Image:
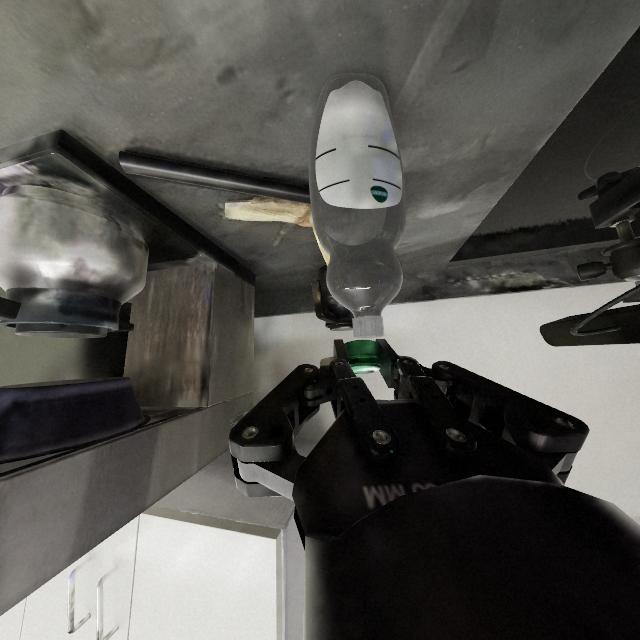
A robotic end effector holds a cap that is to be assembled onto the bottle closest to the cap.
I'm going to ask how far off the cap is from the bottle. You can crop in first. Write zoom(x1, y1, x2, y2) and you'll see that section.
zoom(290, 310, 390, 410)
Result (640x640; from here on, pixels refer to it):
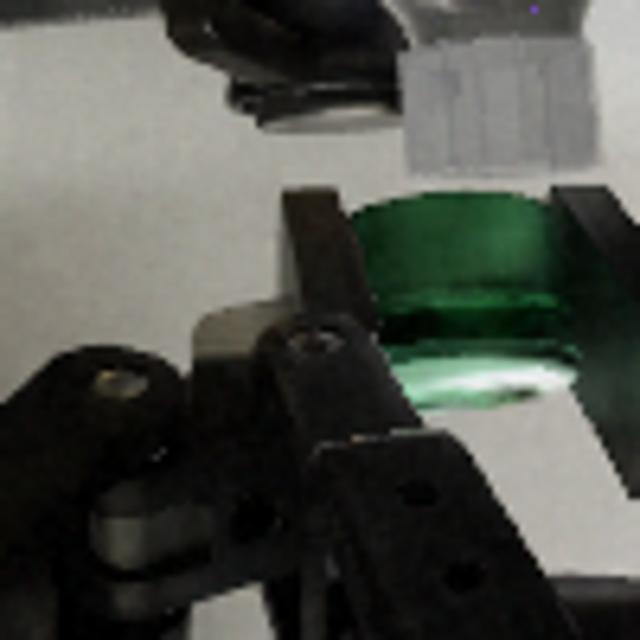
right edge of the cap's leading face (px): x=562, y=219
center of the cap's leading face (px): x=439, y=231
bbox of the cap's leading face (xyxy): [320, 187, 561, 269]
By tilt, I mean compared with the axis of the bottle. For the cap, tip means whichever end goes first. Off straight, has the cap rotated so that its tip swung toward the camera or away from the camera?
Away from the camera
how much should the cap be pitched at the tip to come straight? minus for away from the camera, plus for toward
+17°
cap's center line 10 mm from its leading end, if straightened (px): x=445, y=311
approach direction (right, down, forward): [-0.04, -0.98, 0.17]
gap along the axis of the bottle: 7 mm
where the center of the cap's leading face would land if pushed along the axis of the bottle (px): x=435, y=178
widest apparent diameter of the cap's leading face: 241 px
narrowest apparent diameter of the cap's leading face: 79 px
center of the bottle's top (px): x=506, y=173
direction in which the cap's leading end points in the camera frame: [-0.03, -0.89, 0.45]
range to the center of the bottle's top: 17.5 cm
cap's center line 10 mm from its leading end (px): x=448, y=307
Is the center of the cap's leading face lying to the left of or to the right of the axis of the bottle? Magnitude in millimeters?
9 mm left
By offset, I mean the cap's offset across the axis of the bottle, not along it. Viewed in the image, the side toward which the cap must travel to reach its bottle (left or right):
Right
